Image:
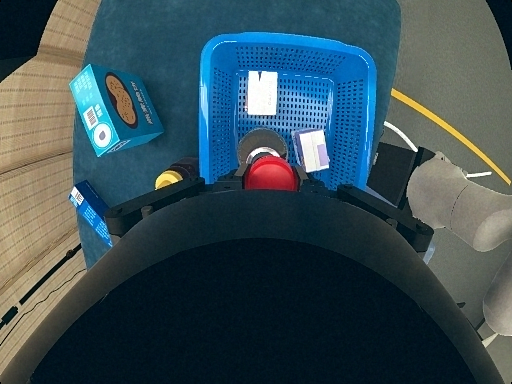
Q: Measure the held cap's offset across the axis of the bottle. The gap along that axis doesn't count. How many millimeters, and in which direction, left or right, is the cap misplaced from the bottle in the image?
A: 3.6 mm, right

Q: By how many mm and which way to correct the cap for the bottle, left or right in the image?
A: 3.6 mm left

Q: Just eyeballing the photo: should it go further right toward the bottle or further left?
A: It should go further left.

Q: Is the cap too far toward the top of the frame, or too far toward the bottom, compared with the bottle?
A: Too far toward the top
